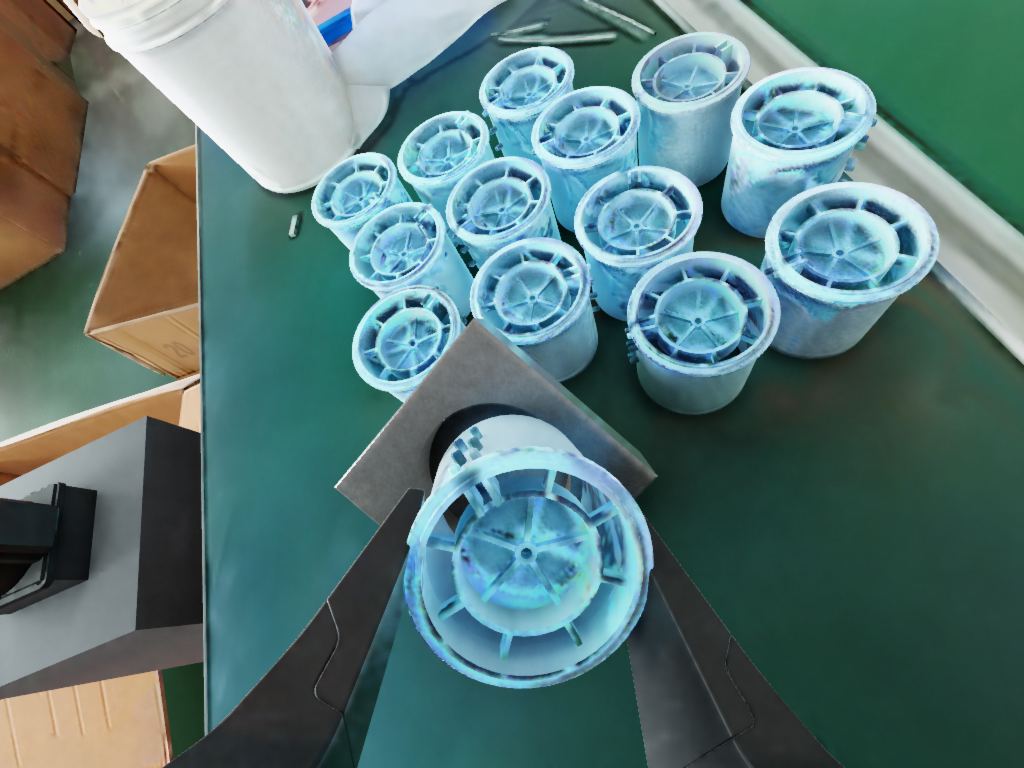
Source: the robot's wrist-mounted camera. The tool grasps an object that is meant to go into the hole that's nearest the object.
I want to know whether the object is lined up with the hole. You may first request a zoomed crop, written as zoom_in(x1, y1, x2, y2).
zoom_in(320, 300, 710, 690)
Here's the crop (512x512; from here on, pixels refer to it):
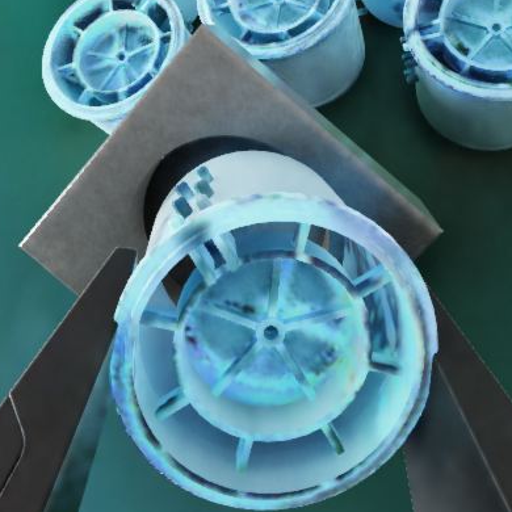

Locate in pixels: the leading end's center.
[251, 248]

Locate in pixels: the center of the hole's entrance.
[227, 235]

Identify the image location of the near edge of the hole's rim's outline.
[255, 139]

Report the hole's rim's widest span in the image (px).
203

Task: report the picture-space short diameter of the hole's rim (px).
194

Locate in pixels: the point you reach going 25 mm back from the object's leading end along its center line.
[260, 288]

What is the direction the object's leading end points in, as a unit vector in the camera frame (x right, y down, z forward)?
[-0.08, -0.11, 0.99]

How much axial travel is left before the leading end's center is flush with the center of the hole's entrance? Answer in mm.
4.9 mm

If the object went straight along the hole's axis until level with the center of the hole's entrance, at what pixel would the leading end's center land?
[252, 242]

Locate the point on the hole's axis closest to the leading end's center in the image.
[224, 241]

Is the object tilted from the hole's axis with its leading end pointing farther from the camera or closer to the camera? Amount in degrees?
3 deg farther

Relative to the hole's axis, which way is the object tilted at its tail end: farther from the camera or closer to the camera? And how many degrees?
3 deg closer

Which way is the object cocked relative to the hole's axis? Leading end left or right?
Left
